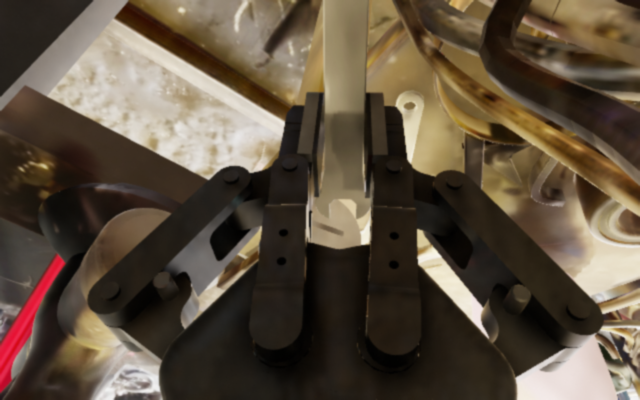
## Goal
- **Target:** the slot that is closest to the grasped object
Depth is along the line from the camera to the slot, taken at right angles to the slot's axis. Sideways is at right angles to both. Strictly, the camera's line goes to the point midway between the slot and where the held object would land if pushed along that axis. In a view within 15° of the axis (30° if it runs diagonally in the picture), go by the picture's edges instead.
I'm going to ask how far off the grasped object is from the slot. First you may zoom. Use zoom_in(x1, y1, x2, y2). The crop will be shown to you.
zoom_in(190, 0, 540, 350)
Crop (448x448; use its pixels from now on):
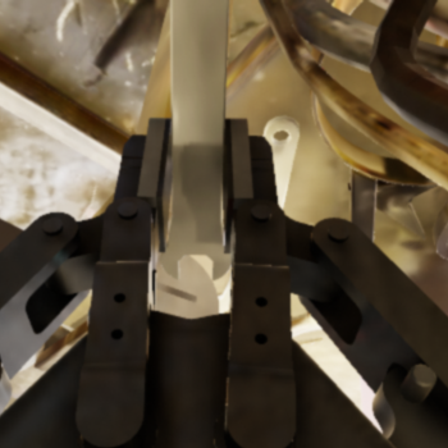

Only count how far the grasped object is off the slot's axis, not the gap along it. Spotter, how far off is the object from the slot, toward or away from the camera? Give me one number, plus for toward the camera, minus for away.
+18.4 mm

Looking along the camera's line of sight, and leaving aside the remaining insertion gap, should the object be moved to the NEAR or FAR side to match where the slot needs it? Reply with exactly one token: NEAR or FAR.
FAR

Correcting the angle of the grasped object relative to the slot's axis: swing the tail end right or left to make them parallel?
right

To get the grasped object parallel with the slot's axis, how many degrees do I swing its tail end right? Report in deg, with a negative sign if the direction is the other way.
25

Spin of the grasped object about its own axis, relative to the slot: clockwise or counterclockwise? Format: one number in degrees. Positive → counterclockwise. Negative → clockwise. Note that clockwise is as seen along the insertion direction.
2
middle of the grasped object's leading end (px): (195, 278)
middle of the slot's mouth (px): (169, 290)
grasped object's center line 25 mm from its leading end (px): (196, 234)
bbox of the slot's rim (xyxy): [141, 276, 196, 303]
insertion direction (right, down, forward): [-0.43, 0.55, 0.72]

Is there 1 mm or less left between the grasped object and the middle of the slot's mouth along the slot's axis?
no
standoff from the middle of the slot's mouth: 36.3 mm
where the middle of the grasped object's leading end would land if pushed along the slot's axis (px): (157, 320)
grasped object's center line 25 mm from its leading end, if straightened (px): (227, 242)
